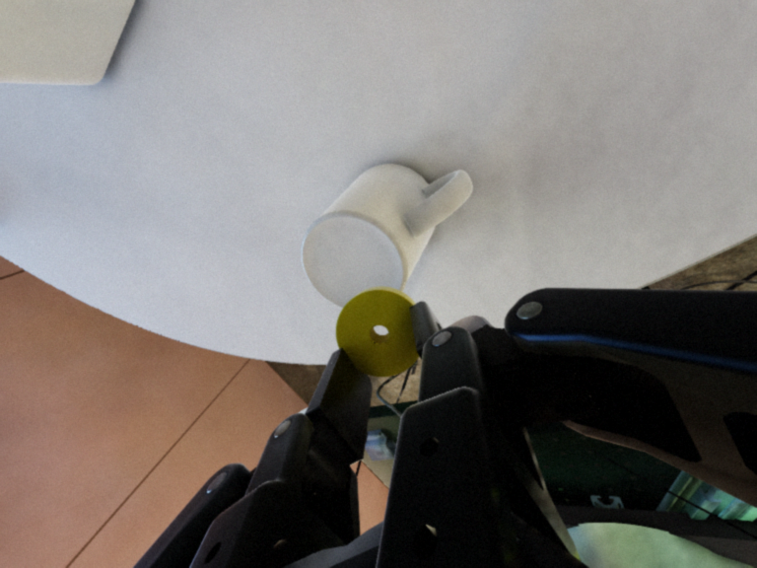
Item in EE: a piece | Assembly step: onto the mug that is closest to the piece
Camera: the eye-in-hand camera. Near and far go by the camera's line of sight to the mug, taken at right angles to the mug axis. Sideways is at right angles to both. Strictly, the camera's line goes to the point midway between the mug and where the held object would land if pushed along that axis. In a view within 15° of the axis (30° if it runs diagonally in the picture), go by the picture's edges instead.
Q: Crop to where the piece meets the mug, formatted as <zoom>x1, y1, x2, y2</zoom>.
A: <zoom>310, 120, 610, 420</zoom>
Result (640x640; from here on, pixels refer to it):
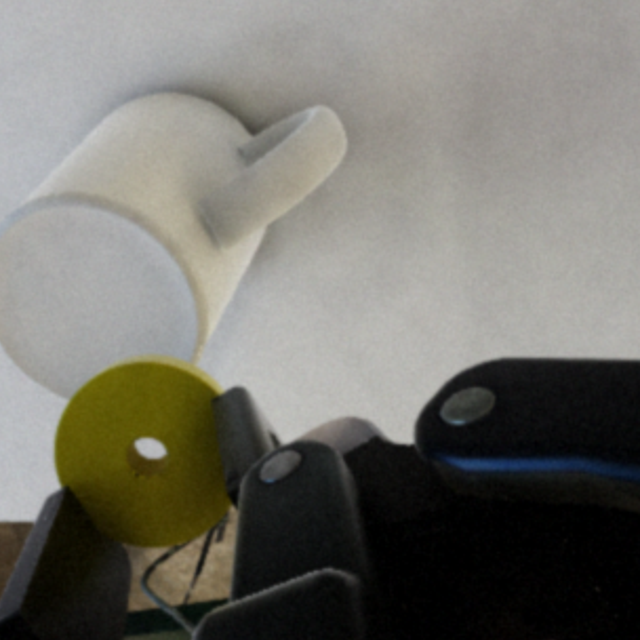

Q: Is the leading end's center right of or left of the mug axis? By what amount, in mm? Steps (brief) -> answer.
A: Leading end at (153, 440), mug at (88, 313)
Gap along the axis ≈ 37.9 mm
Pushed straight on, it lands at (187, 347)
Its miss has a component of 102.9 px right
Scale that way ≈ 3.78 px/mm
Offset = 102.9 / 3.78 = 27.2 mm
=> right, 27.2 mm

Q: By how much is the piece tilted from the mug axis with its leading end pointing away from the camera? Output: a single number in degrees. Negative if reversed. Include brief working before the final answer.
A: Leading end at (153, 440)
10 mm back along its center line: (147, 456)
If it were straight, that would be at (140, 474)
The difference has a component of 15.8 px closer to the camera
At about 3.8 px/mm, that's 15.8 / 3.8 = 4.2 mm
Its back end leans asin(4.2 / 10) = 25° that way, so its leading end points farther from the camera
=> 25

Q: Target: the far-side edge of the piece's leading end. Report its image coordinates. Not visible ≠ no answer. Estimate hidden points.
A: (110, 510)

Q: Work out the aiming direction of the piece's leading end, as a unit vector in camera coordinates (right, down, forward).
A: [0.12, -0.13, 0.98]

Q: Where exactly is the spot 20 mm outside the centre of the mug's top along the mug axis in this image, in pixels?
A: (60, 351)

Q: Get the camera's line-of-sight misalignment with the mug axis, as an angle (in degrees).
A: 34°
